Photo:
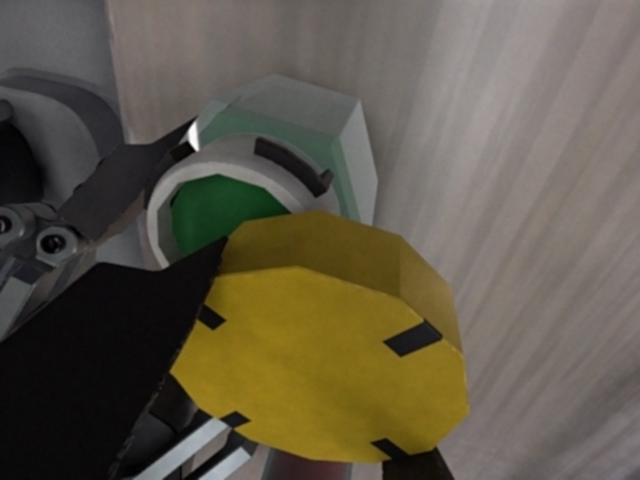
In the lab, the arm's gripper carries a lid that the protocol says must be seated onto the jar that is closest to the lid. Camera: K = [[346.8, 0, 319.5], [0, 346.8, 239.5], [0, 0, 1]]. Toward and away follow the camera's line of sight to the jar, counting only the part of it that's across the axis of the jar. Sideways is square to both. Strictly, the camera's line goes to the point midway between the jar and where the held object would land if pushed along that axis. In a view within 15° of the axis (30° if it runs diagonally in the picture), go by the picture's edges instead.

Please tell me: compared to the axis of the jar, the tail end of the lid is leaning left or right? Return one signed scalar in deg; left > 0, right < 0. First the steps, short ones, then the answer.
Leading end at [321, 321]
10 mm back along its center line: [313, 355]
If it were straight, that would be at [313, 353]
The difference has a component of 1.1 px right
At about 4.49 px/mm, that's 1.1 / 4.49 = 0.2 mm
Its tail end leans asin(0.2 / 10) = 1° that way, so its leading end points left
Final answer: -1
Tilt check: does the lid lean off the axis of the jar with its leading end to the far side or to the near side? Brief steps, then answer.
If it were straight, the lid would be seen about 46° from end-on
It's seen about 49° from end-on
Its tail end leans 49 - 46 = 3° to the far side, so its leading end points to the near side
Final answer: near side
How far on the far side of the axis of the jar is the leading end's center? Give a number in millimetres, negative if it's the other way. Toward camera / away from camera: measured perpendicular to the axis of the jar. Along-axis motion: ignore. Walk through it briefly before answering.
Leading end at [321, 321], jar at [232, 252]
Gap along the axis ≈ 2.4 mm
Pushed straight on, it lands at [323, 314]
Its miss has a component of 19.5 px to the far side
Scale that way ≈ 3.07 px/mm
Offset = 19.5 / 3.07 = 6.4 mm
Final answer: 6.4
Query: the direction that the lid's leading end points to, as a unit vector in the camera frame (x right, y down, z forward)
[0.19, -0.56, 0.81]
